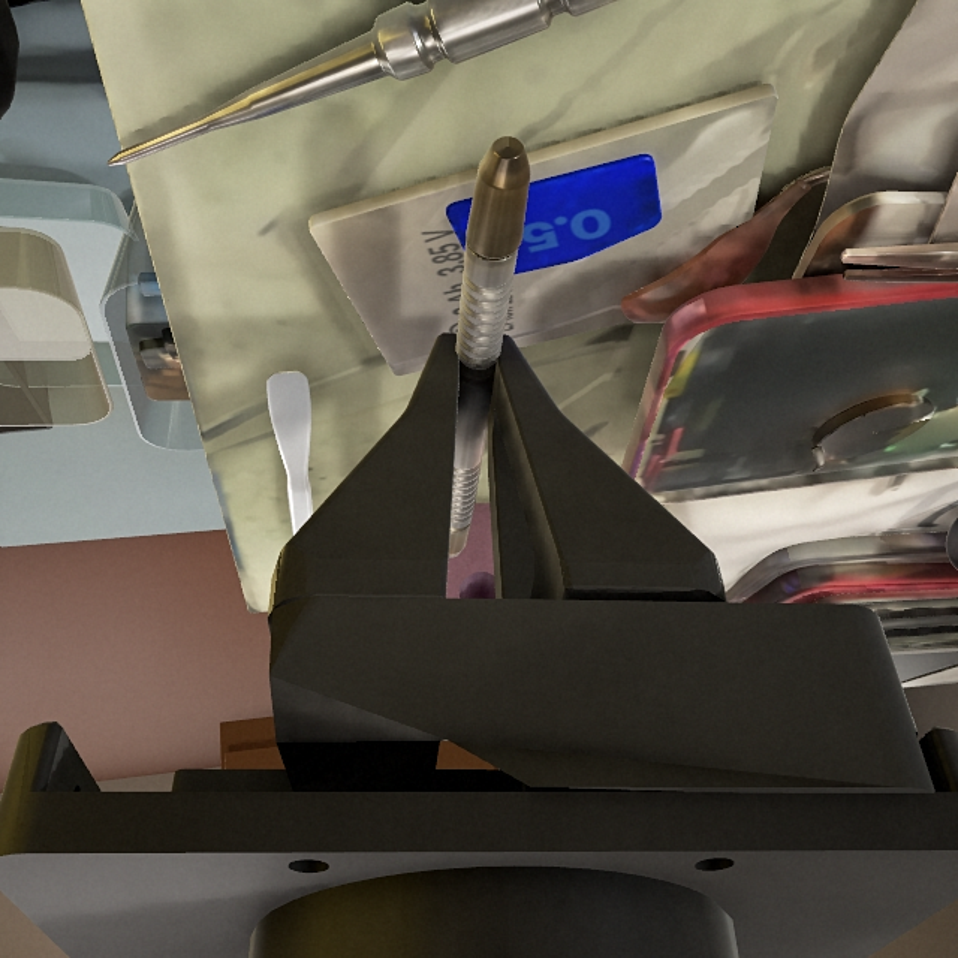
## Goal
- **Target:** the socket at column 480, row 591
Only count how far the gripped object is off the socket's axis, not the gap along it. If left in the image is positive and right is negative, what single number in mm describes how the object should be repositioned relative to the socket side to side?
-9.8 mm
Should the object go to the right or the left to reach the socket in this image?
The right
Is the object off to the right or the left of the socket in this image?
The left
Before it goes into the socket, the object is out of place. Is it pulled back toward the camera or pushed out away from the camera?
Pushed out
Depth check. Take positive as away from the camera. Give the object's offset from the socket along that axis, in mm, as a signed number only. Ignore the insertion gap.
+3.8
